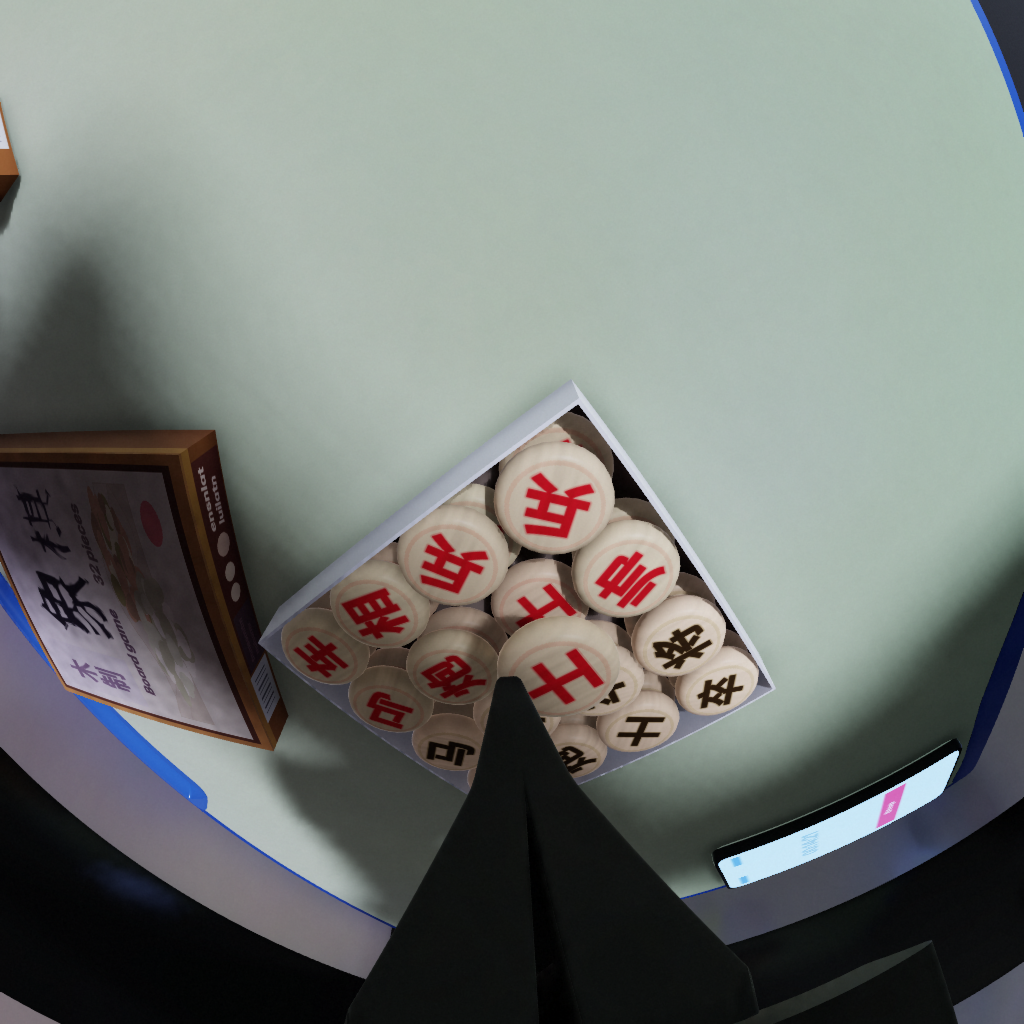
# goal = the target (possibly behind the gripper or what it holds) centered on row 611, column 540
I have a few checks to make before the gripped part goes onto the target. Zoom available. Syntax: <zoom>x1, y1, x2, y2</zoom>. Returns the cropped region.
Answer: <zoom>460, 470, 720, 730</zoom>
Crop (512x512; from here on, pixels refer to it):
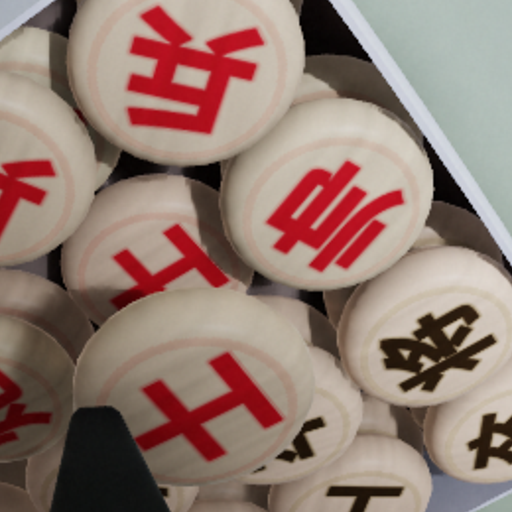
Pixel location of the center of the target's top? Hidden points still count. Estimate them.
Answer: (158,279)
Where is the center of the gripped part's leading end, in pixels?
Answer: (191,367)
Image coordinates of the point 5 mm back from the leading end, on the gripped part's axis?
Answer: (194,397)
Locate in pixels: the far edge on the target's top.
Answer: (163,346)
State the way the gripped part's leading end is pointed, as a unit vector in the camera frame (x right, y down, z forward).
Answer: [0.00, -0.42, 0.91]
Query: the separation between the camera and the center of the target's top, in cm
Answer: 13.5 cm
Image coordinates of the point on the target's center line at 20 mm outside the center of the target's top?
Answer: (163,384)
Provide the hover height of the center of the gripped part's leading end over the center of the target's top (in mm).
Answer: 22.4
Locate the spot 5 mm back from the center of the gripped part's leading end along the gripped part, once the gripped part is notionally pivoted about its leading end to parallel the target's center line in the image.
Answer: (193,398)
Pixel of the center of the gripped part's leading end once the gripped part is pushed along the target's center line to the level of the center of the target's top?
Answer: (182,249)
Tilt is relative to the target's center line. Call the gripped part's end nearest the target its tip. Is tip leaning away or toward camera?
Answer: away
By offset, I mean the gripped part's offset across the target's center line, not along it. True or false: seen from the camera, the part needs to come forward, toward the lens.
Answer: False
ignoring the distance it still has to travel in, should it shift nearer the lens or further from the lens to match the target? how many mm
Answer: further from the lens, 4.8 mm
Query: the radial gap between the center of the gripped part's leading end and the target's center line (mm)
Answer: 5.8
